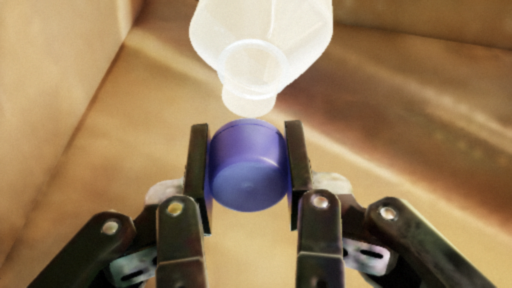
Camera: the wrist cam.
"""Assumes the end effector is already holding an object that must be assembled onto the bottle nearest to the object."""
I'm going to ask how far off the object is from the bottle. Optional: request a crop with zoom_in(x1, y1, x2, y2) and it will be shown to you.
zoom_in(140, 40, 310, 210)
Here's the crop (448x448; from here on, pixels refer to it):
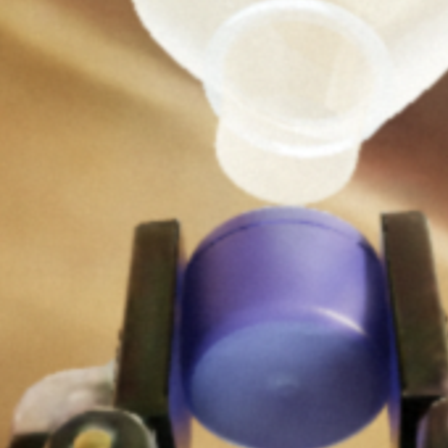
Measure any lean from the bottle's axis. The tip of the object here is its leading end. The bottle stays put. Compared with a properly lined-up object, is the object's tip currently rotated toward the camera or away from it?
The tip is rotated 7° away from the camera.
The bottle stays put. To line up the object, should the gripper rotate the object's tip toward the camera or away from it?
Rotate the tip 7° toward the camera.
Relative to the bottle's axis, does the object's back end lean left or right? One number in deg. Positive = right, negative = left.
6
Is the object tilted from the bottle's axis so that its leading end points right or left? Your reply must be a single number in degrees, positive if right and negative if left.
-6
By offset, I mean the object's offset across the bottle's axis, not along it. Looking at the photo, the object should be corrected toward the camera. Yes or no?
Yes
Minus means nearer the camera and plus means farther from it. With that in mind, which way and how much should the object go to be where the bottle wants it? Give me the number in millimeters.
-1.5 mm
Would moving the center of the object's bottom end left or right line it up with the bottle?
left
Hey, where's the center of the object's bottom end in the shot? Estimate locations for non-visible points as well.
(284, 281)
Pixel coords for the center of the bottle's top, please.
(286, 152)
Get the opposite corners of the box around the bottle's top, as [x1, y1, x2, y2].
[216, 95, 356, 204]
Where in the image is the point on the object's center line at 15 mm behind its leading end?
(286, 353)
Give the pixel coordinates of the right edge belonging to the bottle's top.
(357, 164)
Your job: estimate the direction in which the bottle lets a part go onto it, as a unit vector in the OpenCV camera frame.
[0.10, -0.72, 0.68]
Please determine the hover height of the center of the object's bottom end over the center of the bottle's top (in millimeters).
26.6
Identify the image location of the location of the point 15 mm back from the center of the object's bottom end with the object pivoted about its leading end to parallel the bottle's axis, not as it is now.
(272, 361)
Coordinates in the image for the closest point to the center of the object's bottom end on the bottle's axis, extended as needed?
(266, 271)
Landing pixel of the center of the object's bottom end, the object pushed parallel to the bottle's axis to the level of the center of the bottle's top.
(302, 162)
